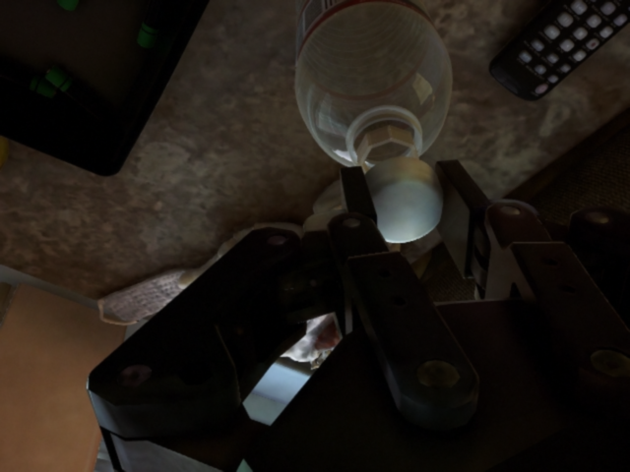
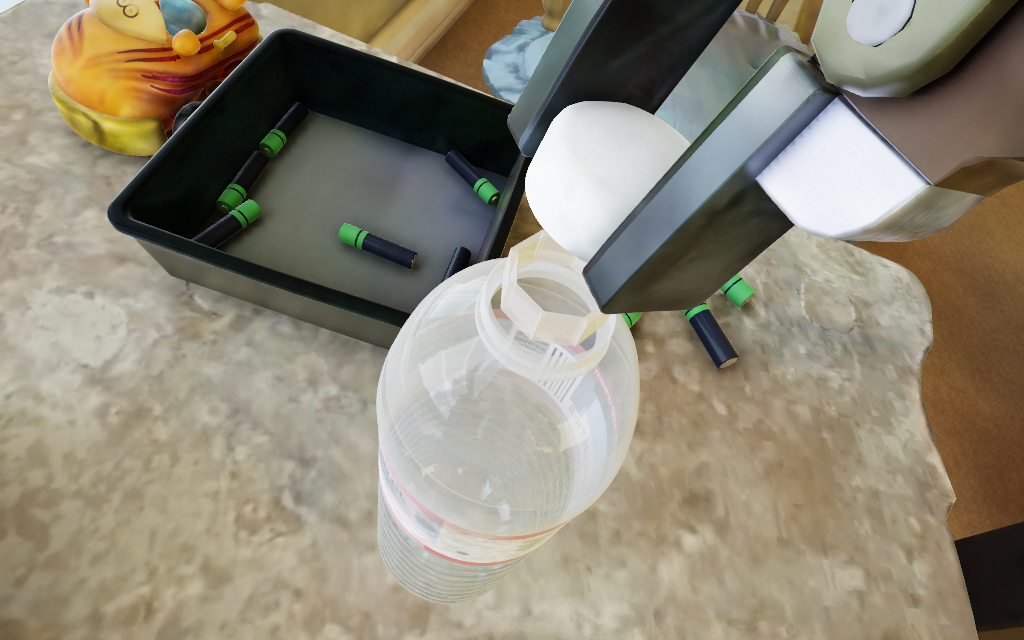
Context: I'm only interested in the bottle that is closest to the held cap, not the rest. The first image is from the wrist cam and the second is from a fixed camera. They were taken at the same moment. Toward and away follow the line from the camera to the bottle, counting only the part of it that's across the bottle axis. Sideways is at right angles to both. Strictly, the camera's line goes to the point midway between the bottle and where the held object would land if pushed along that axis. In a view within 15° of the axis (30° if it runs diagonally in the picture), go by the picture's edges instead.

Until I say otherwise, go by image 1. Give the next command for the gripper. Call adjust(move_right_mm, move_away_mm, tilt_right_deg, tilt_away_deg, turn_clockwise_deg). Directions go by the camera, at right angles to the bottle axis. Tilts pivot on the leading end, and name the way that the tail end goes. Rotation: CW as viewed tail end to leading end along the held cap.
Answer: adjust(-0.7, 1.7, -3, 7, 0)
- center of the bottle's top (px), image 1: (389, 163)
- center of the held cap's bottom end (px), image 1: (397, 192)
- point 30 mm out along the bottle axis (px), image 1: (402, 223)
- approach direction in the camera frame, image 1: [-0.03, -0.71, 0.70]
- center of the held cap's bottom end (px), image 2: (604, 207)
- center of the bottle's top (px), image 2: (563, 275)
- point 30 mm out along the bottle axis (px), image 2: (622, 145)
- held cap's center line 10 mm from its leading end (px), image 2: (635, 159)
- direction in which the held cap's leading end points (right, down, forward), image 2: [-0.32, 0.54, 0.78]
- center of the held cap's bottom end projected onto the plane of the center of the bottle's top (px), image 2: (573, 274)
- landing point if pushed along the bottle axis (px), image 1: (390, 159)

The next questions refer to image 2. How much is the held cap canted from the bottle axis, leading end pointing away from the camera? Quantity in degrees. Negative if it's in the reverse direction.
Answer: -4
